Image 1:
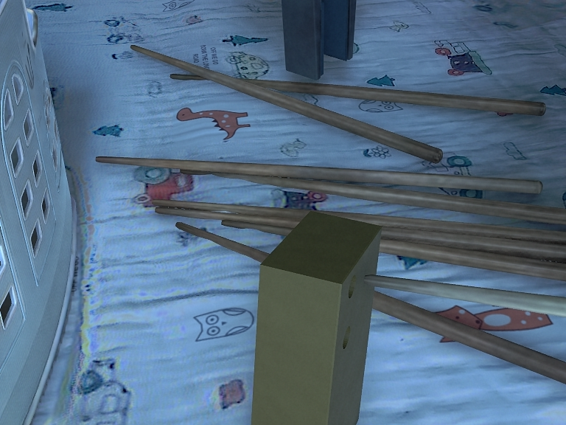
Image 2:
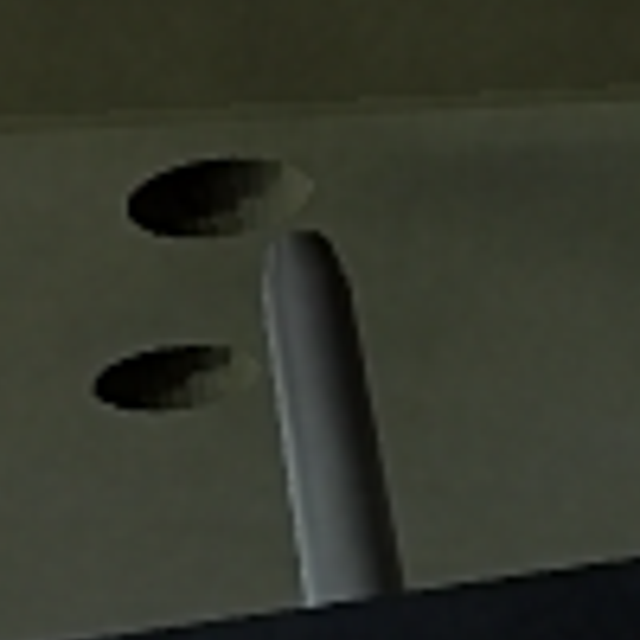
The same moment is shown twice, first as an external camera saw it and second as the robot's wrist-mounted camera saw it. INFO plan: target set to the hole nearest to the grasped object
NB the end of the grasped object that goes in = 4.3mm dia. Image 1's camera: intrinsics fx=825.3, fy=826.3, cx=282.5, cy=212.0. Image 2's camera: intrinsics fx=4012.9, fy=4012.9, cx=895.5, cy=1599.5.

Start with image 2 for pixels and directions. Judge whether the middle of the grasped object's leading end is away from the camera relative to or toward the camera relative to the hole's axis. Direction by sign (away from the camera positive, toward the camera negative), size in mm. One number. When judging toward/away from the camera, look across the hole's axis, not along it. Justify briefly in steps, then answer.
Image 2: leading end at (299, 248), hole at (219, 199)
Image 1: leading end at (365, 279), hole at (352, 286)
Let g be the gap along the axis, d the offset away from image 2's camera, and s the offset to the right in image 2
s ≈ 2.9 mm
In image 2 it looks 2.3 mm out along the axis: 0.92 g + 0.4 d = 2.3
In image 1 it looks -3.2 mm across the axis (down is positive): 0.76 d - 0.65 s = -3.2
Solving: g = 3.3 mm, d = -1.7 mm
Final answer: -1.7
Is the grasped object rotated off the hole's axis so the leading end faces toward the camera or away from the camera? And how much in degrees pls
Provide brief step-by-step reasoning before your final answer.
Leading end at (299, 248)
10 mm back along its center line: (335, 471)
If it were straight, that would be at (340, 483)
The difference has a component of 11.1 px toward the camera
At about 8.68 px/mm, that's 11.1 / 8.68 = 1.3 mm
Its tail end leans asin(1.3 / 10) = 7° that way, so its leading end points away from the camera
Final answer: Away, 7 degrees
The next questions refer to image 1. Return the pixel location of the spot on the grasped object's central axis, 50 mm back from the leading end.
(527, 301)
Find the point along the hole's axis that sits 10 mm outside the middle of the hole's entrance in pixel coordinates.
(382, 293)
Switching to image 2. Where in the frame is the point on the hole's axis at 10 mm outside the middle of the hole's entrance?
(259, 431)
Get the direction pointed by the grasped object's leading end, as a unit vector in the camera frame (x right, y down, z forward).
[-0.17, -0.97, 0.18]
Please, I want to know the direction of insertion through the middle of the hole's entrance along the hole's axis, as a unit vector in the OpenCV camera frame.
[-0.18, -0.98, 0.06]
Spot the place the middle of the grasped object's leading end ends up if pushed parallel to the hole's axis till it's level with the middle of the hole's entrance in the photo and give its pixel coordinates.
(286, 172)
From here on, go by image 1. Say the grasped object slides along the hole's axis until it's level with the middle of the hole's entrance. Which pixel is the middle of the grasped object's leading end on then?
(355, 277)
